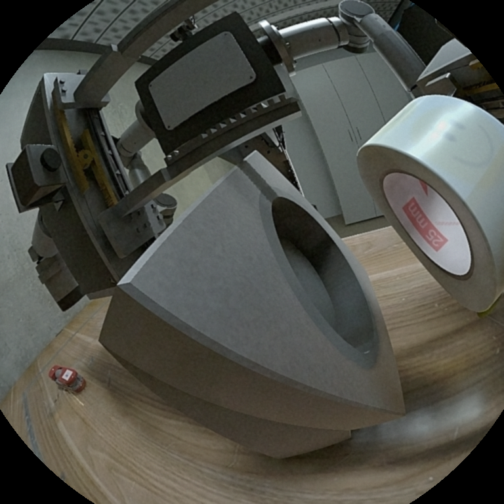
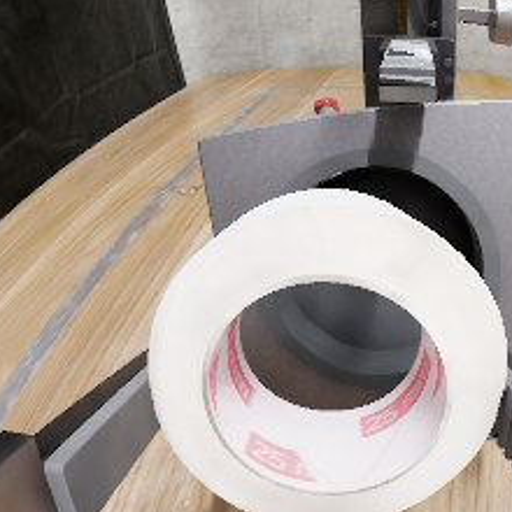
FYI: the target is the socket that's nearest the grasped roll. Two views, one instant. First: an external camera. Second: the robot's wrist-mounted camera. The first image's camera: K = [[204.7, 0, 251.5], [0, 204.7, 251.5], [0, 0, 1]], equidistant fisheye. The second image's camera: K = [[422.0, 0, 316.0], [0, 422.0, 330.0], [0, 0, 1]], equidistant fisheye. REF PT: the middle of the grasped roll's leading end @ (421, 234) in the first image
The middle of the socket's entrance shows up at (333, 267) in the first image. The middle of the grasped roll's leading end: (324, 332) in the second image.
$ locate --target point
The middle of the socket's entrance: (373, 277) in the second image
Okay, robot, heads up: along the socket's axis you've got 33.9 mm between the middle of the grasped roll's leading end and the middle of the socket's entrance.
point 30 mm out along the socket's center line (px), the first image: (397, 222)
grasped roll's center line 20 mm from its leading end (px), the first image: (455, 198)
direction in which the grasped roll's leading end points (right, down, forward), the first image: [-0.69, 0.63, 0.36]
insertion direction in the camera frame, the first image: [-0.67, 0.55, 0.51]
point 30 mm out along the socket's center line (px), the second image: (364, 313)
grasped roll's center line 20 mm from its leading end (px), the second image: (323, 373)
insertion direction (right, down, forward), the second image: [0.20, -0.40, 0.90]
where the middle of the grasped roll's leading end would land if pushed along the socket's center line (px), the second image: (344, 288)
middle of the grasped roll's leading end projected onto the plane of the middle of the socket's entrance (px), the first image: (341, 289)
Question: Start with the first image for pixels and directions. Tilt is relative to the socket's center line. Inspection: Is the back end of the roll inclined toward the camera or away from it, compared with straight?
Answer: The back end is inclined 8° away from the camera.
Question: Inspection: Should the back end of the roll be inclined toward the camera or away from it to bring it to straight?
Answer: The back end should be inclined 8° toward the camera.
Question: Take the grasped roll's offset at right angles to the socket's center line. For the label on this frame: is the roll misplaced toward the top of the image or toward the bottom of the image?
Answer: Bottom
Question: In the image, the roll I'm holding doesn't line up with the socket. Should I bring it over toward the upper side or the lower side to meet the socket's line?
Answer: upper
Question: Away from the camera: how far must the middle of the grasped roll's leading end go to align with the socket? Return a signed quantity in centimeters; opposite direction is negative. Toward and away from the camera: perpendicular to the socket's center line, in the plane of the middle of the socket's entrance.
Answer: 0.5
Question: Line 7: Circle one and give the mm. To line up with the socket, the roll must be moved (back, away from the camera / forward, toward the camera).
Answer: Back, away from the camera, 5 mm
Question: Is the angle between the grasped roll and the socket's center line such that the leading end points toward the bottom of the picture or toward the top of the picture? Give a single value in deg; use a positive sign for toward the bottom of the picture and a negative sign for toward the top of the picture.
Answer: 6
